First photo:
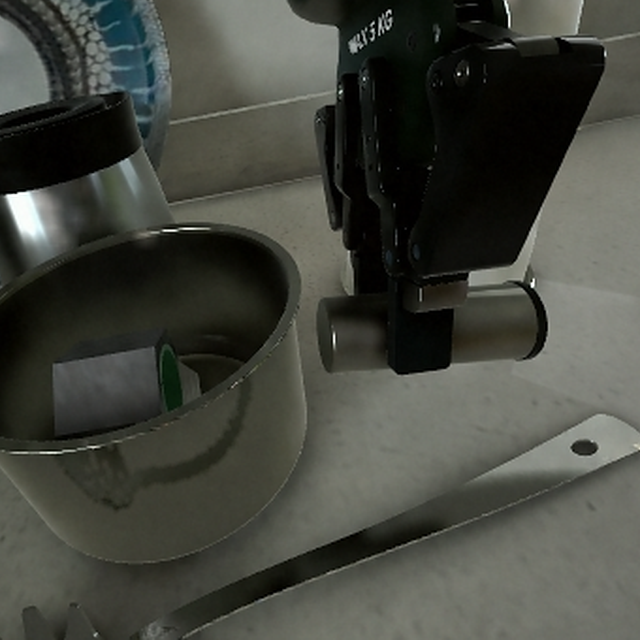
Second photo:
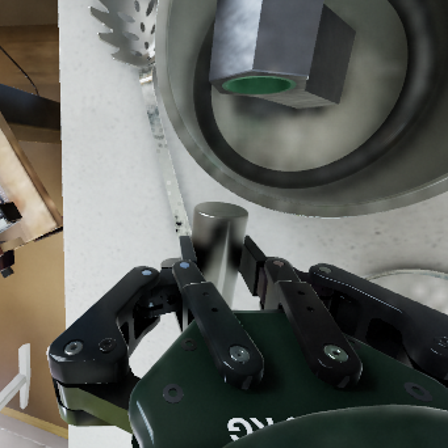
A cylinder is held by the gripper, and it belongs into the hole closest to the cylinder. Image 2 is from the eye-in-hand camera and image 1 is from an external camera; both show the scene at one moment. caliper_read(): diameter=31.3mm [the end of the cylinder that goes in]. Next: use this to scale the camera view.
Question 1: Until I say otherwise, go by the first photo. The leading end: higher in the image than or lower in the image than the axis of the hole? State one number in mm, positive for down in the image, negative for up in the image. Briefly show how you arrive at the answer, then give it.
Leading end at (323, 335), hole at (172, 386)
Gap along the axis ≈ 69.9 mm
Pushed straight in, it lands at (156, 365)
Its miss has a component of 24.4 px up in the image
Scale that way ≈ 2.3 px/mm
Offset = 24.4 / 2.3 = 10.6 mm
Answer: -10.6
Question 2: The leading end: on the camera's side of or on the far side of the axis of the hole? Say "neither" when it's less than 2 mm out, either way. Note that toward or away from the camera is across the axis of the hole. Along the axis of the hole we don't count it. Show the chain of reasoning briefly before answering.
The first photo: leading end at (323, 335), hole at (172, 386)
The second photo: leading end at (221, 208), hole at (257, 86)
Let g be the gap along the axis, d the offset away from the first photo's camera, and s the offset downward in the first photo
s ≈ -10.6 mm
In the first photo it looks 62.6 mm out along the axis: 0.97 g + 0.23 d + 0.01 s = 62.6
In the second photo it looks -9.8 mm across the axis (right is positive): 0.72 d - 0.7 s = -9.8
Solving: g = 70.3 mm, d = -23.9 mm
Answer: camera's side
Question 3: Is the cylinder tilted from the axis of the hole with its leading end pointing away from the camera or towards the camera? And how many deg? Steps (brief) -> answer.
Leading end at (323, 335)
50 mm back along its center line: (444, 326)
If it were straight, that would be at (446, 314)
The difference has a component of 3.6 px away from the camera
At about 0.99 px/mm, that's 3.6 / 0.99 = 3.6 mm
Its back end leans asin(3.6 / 50) = 4° that way, so its leading end points towards the camera
Answer: towards, 4 degrees
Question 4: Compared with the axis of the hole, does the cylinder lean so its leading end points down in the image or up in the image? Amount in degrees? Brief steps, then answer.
Leading end at (323, 335)
50 mm back along its center line: (444, 326)
If it were straight, that would be at (446, 314)
The difference has a component of 11.3 px down in the image
At about 2.48 px/mm, that's 11.3 / 2.48 = 4.6 mm
Its back end leans asin(4.6 / 50) = 5° that way, so its leading end points up in the image
Answer: up, 5 degrees
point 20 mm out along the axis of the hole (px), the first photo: (215, 379)
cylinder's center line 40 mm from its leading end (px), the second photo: (212, 268)
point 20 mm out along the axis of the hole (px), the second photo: (252, 122)
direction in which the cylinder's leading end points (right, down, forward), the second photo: [0.04, -0.93, -0.37]
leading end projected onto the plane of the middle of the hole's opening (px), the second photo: (239, 73)
